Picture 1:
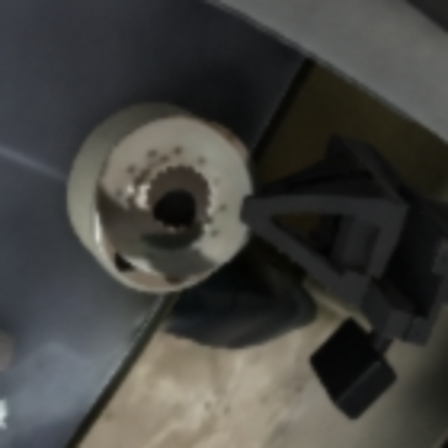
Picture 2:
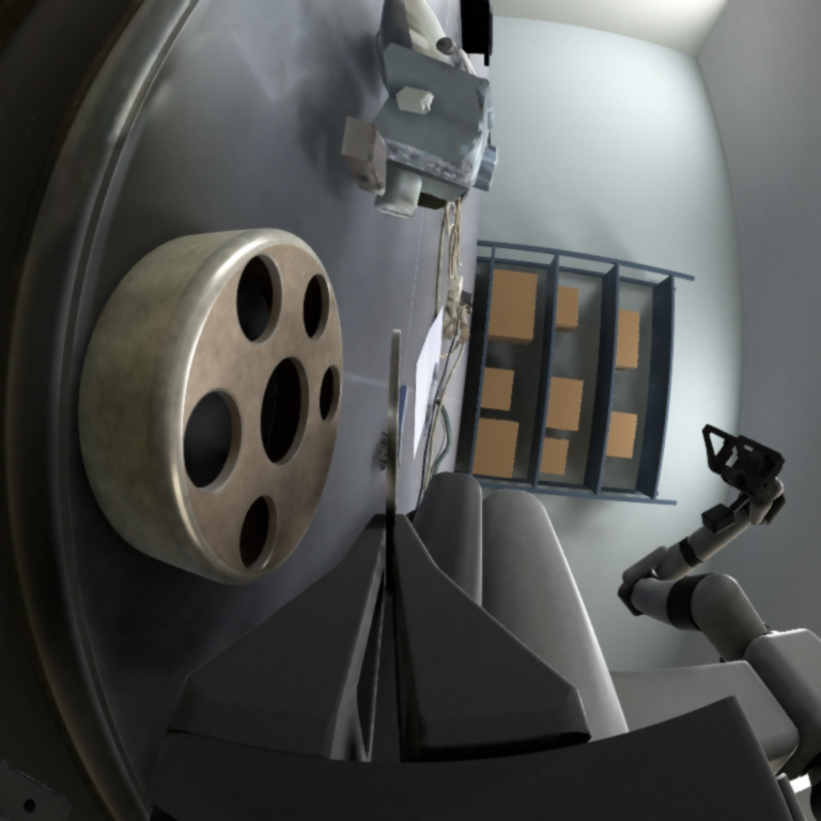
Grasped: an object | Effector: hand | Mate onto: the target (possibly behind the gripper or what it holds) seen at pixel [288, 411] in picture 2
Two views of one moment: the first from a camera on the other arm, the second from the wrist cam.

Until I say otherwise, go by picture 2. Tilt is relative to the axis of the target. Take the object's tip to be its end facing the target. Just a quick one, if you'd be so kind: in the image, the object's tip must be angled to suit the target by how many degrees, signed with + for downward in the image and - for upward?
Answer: -6°

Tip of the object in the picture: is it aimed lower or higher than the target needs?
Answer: lower

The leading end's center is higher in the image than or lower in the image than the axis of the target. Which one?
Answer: Lower

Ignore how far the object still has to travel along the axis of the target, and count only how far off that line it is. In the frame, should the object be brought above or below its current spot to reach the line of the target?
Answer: Above

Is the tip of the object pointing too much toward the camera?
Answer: Yes

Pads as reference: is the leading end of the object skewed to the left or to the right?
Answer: Left

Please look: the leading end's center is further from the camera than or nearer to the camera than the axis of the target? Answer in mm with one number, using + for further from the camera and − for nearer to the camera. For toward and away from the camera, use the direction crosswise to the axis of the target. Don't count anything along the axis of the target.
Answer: 31
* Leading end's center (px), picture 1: (179, 197)
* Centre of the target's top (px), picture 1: (176, 215)
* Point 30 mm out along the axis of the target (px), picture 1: (207, 246)
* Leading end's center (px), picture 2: (390, 463)
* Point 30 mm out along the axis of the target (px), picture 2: (388, 424)
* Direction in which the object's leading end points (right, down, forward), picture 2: [-1.00, -0.02, -0.03]
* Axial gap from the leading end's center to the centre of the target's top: 26 mm
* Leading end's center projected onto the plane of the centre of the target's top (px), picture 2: (319, 452)
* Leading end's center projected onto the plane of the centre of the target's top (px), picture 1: (151, 171)

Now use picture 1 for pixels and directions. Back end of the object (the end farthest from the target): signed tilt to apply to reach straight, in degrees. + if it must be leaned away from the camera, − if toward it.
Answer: 9°

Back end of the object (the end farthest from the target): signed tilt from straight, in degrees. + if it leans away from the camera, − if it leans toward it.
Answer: -9°
